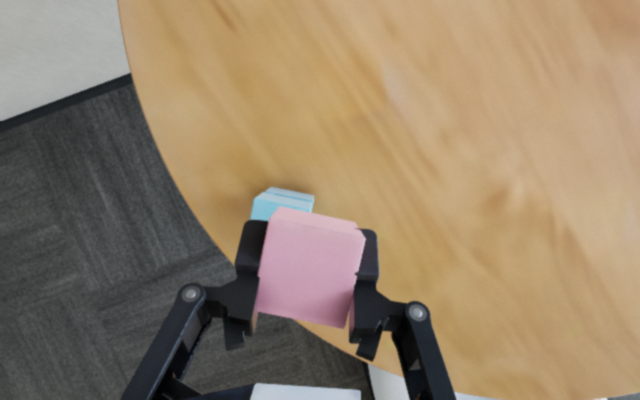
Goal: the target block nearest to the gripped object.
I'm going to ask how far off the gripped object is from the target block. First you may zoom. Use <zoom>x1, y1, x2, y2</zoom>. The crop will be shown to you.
<zoom>220, 150, 420, 350</zoom>
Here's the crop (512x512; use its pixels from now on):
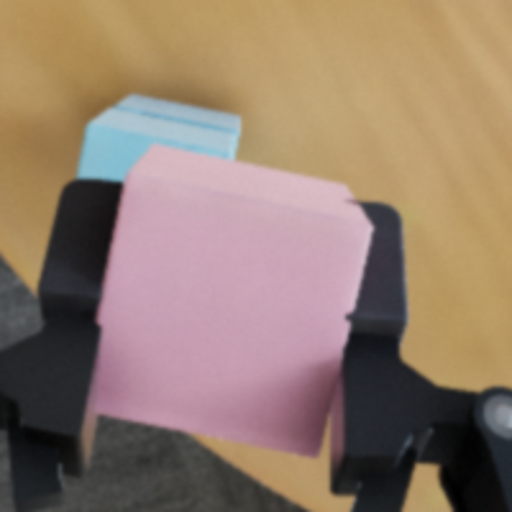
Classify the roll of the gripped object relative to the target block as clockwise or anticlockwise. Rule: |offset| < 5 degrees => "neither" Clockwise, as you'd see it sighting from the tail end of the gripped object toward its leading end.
neither
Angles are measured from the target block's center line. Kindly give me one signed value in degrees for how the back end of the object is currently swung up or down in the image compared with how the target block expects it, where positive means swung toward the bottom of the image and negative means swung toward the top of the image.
-2°
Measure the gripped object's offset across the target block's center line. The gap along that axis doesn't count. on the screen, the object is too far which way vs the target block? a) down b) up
b
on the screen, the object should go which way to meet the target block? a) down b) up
a
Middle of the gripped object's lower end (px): (228, 259)
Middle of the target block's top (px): (145, 210)
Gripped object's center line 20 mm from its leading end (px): (226, 295)
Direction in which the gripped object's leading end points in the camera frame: [-0.01, -0.10, 1.00]
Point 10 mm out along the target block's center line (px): (139, 221)
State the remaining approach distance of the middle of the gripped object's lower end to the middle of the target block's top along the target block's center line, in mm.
Can't tell exactly when looking along the axis: about 32 to 52 mm. A look from the side would settle it.
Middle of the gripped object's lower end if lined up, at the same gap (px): (109, 277)
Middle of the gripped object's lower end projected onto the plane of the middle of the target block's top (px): (234, 196)
